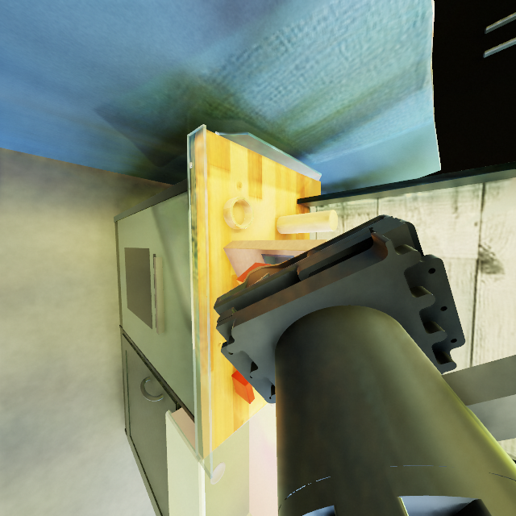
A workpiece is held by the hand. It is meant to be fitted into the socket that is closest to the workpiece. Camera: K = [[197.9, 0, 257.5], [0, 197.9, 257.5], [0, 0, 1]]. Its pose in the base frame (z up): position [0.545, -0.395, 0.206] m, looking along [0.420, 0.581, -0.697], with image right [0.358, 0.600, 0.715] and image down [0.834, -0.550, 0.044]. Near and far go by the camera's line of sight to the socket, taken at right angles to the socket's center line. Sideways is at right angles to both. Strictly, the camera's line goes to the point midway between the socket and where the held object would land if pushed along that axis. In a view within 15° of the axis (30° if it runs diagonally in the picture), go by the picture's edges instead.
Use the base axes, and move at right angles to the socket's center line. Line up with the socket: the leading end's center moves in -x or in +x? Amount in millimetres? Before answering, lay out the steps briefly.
Move right ≈ 6.2 mm, along [0.77, 0.00, 0.63]
Move away from the camera ≈ -2.8 mm, along [0.63, 0.00, -0.77]
x: 6.2 × 0.77 + -2.8 × 0.63 = 3.0 mm
=> +x, 3.0 mm

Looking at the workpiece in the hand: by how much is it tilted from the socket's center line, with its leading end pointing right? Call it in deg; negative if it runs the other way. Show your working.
Leading end at x=270, y=274
10 mm back along its center line: x=263, y=280
If it were straight, that would be at x=264, y=280
The difference has a component of 0.7 px left
At about 1.03 px/mm, that's 0.7 / 1.03 = 0.7 mm
Its tail end leans asin(0.7 / 10) = 4° that way, so its leading end points right
=> 4

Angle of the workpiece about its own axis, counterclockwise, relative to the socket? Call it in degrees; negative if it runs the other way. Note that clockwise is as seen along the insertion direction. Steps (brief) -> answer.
Across its leading end, its midline runs from x=262, y=262 to x=277, y=284
Matched to the socket, that would run from x=264, y=263 to x=275, y=284
So it's rolled about 11° counterclockwise
=> 11

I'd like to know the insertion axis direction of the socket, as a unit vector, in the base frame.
[0.00, 1.00, 0.00]

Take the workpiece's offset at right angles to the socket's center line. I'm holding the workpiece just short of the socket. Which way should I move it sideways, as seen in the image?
Right.

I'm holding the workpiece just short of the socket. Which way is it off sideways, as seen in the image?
Left.

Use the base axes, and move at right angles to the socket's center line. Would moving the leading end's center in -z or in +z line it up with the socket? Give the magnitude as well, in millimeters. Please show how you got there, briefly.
Move right ≈ 6.2 mm, along [0.77, 0.00, 0.63]
Move away from the camera ≈ -2.8 mm, along [0.63, 0.00, -0.77]
z: 6.2 × 0.63 + -2.8 × -0.77 = 6.1 mm
=> +z, 6.1 mm

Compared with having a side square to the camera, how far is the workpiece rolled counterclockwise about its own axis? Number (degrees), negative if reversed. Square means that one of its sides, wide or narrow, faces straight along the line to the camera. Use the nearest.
-26

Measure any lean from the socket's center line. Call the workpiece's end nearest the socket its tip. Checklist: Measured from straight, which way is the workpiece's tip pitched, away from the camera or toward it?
The tip is pitched 15° toward the camera.

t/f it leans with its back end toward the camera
false
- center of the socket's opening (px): x=282, y=270
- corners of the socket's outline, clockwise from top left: x=263, y=255, x=292, y=257, x=301, y=285, x=273, y=280
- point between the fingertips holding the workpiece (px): x=262, y=281
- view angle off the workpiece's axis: 70°
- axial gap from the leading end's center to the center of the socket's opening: 11.5 mm
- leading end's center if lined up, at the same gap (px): x=276, y=277
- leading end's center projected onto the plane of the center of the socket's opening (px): x=276, y=267
